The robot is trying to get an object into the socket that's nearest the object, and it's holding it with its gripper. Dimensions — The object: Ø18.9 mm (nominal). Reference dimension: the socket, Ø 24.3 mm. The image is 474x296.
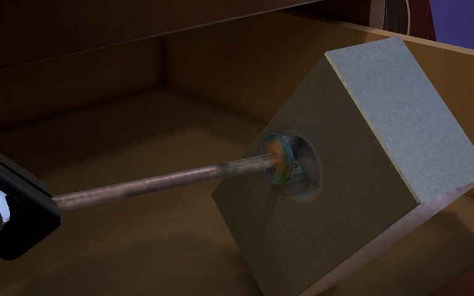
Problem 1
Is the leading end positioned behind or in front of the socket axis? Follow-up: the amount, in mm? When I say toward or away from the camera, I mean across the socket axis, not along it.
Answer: behind, 3.9 mm

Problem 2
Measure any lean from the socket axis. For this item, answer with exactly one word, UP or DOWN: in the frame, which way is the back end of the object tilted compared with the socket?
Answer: UP

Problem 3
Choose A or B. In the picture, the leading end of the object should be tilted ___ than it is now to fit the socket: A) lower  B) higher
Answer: B

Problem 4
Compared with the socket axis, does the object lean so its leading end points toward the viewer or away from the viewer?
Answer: toward

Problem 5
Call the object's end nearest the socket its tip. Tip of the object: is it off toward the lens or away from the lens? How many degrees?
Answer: Toward the lens, 2°

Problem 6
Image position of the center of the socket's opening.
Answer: [296, 166]

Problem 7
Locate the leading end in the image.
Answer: [278, 159]

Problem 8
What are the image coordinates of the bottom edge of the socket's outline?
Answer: [306, 199]

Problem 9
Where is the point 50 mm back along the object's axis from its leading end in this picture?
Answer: [155, 184]

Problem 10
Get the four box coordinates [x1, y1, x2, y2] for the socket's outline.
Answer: [274, 134, 319, 199]

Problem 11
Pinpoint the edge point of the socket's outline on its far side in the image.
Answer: [277, 172]

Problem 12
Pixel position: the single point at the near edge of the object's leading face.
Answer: [293, 154]

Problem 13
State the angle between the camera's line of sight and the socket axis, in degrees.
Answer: 52 degrees

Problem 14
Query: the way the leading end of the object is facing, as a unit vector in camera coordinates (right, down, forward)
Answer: [0.84, -0.16, 0.53]

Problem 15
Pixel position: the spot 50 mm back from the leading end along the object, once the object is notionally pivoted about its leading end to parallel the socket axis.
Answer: [160, 196]

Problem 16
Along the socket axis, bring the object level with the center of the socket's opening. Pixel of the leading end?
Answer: [286, 156]
